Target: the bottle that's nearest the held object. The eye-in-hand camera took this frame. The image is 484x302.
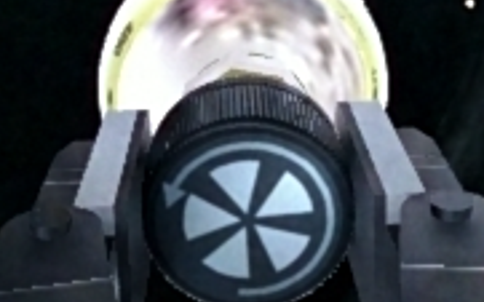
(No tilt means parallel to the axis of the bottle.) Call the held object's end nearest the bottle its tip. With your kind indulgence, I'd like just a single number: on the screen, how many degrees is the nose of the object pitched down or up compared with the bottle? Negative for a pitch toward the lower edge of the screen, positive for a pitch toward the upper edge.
+14.1°
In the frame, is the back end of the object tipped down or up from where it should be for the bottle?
down
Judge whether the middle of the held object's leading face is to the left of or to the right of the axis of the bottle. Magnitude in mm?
Left, 0.2 mm
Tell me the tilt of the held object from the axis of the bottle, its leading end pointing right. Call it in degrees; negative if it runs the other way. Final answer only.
-0.8
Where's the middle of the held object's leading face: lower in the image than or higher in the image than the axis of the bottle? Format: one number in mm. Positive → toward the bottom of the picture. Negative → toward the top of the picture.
+3.3
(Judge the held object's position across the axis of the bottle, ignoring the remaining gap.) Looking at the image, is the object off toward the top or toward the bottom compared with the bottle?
It's off toward the bottom of the image.
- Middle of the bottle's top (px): (246, 133)
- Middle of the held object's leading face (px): (245, 167)
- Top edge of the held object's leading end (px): (246, 75)
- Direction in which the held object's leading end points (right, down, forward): [-0.02, -0.25, 0.97]
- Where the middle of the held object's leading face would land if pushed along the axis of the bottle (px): (245, 151)
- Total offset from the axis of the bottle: 3.3 mm
